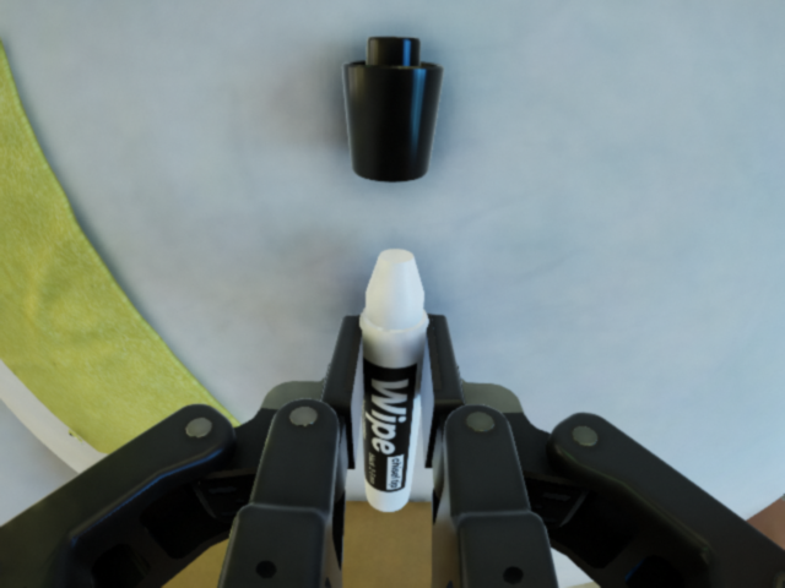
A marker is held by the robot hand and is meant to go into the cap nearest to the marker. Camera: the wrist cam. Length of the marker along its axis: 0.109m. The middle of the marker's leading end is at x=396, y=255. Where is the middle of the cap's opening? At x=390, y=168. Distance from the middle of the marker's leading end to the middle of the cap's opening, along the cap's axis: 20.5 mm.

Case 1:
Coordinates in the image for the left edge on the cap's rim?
x=355, y=167
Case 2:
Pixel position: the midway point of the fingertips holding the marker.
x=393, y=345
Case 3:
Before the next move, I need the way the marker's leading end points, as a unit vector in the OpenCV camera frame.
[0.03, -0.87, -0.50]
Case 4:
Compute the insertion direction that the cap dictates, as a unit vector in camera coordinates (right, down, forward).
[0.03, -0.77, -0.64]
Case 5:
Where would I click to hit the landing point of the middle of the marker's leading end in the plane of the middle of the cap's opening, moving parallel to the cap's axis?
x=399, y=173
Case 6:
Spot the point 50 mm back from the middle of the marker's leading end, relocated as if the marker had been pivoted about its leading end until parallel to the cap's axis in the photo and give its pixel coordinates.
x=391, y=384
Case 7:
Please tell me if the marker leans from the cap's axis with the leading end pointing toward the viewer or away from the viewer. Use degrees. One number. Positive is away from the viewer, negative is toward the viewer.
10
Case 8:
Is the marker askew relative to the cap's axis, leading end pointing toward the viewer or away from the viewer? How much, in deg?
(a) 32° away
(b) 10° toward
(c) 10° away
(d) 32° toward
c
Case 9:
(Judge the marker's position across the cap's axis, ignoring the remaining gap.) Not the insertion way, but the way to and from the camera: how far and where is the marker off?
3.1 mm too close to the camera
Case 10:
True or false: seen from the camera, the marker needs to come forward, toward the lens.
False
